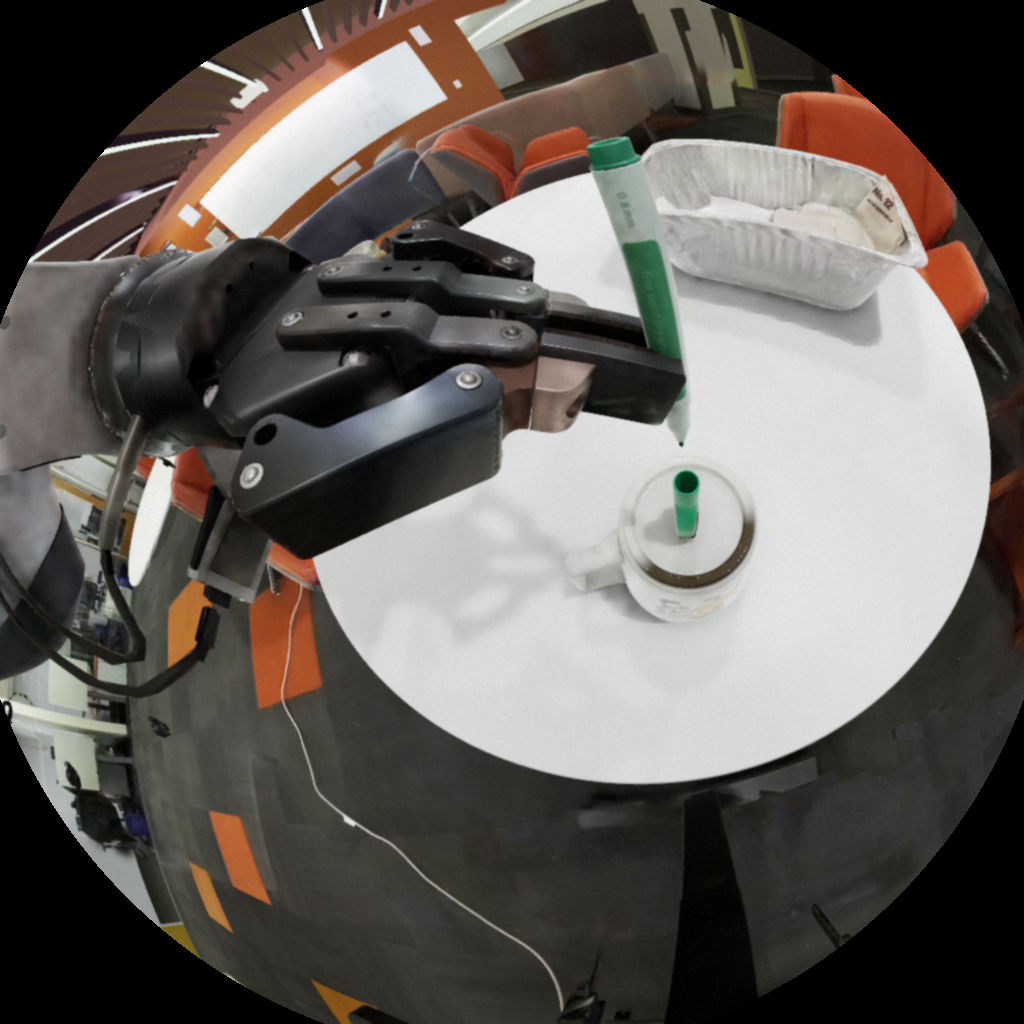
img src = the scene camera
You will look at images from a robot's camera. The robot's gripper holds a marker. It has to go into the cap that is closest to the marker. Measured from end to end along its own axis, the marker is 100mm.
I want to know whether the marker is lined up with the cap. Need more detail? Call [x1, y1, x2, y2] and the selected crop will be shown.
[610, 380, 750, 520]
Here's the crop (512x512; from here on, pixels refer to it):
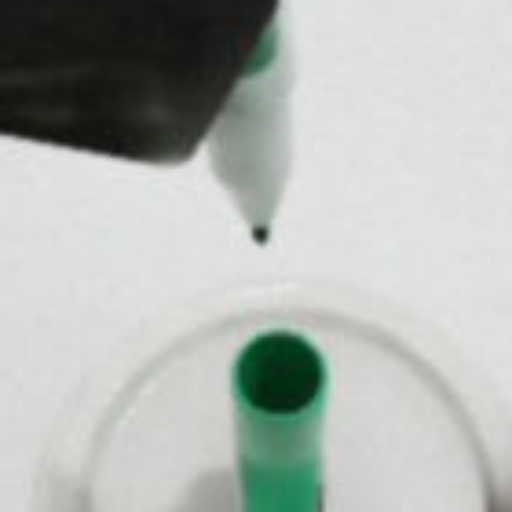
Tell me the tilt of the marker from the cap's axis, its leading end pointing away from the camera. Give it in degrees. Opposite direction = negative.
-7
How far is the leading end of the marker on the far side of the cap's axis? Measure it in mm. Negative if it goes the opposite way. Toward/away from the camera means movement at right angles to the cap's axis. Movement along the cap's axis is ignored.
6.6
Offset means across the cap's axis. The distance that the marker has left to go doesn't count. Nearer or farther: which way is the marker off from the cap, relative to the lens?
Farther
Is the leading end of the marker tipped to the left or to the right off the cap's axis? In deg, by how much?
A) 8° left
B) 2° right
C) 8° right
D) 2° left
B
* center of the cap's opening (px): (279, 373)
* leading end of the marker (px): (262, 247)
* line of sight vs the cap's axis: 24°
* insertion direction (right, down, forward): [0.41, 0.33, 0.85]
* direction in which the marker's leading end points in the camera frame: [0.42, 0.45, 0.79]
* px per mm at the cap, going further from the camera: 8.8
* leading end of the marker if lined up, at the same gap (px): (279, 308)
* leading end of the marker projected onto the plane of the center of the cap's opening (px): (264, 316)
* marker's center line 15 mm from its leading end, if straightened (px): (258, 164)
